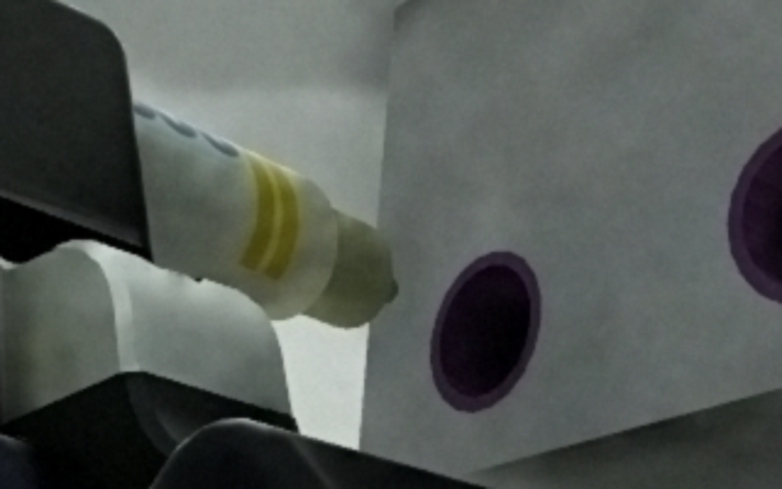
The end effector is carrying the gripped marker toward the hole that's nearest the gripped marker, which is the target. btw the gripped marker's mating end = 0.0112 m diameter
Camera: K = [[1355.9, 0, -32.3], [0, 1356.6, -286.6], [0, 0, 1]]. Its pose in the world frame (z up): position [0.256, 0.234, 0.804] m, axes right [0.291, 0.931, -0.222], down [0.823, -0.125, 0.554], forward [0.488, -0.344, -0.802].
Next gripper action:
Swing the gripped marker's back end 4 degrees up in the image and 22 degrees away from the camera, pivoting on its leading end. Then slide it straight in.

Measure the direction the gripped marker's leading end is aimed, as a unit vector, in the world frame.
[0.83, 0.48, -0.29]

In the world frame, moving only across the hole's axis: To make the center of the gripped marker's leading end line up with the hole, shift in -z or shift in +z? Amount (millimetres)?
-z, 1 mm

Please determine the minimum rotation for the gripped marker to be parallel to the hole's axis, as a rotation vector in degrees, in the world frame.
[12, -12, 14]
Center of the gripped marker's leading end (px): (391, 291)
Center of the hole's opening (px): (483, 329)
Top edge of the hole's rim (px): (509, 266)
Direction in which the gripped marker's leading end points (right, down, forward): [0.75, 0.46, 0.47]
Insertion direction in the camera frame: [0.86, 0.50, 0.11]
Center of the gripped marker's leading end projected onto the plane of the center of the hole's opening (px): (482, 341)
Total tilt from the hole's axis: 22 degrees
